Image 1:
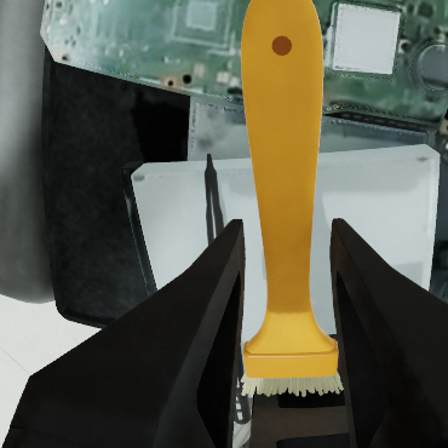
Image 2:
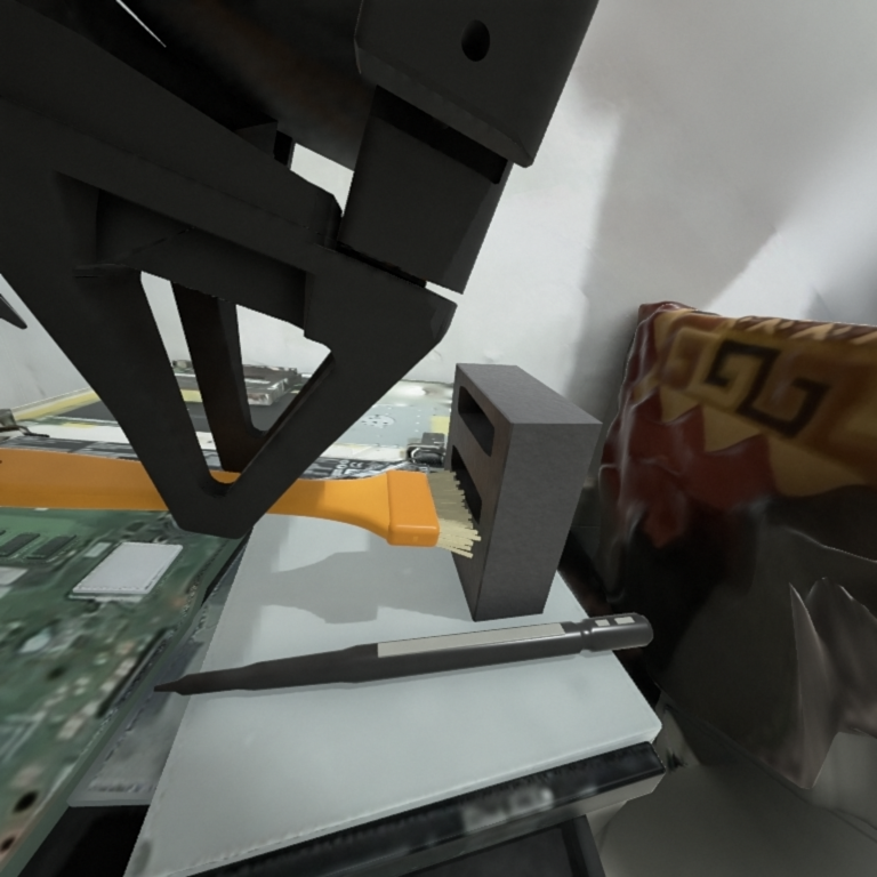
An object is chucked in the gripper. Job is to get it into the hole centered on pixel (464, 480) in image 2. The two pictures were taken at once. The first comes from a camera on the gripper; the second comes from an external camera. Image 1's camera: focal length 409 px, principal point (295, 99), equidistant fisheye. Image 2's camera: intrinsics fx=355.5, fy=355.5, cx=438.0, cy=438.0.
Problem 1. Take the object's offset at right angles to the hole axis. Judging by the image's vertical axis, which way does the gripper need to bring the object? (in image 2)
Up

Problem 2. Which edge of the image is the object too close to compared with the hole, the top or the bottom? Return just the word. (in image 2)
bottom

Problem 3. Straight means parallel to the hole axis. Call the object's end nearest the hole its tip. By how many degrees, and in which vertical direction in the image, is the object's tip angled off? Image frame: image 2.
7° down

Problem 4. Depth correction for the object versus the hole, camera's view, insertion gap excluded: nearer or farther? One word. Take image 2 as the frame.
farther

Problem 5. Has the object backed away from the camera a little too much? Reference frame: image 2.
No

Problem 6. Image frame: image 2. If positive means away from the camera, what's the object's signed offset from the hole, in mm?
-10.5 mm

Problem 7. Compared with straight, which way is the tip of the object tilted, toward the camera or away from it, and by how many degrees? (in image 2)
Away from the camera, 3°

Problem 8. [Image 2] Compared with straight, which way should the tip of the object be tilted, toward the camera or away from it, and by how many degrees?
Toward the camera, 3°
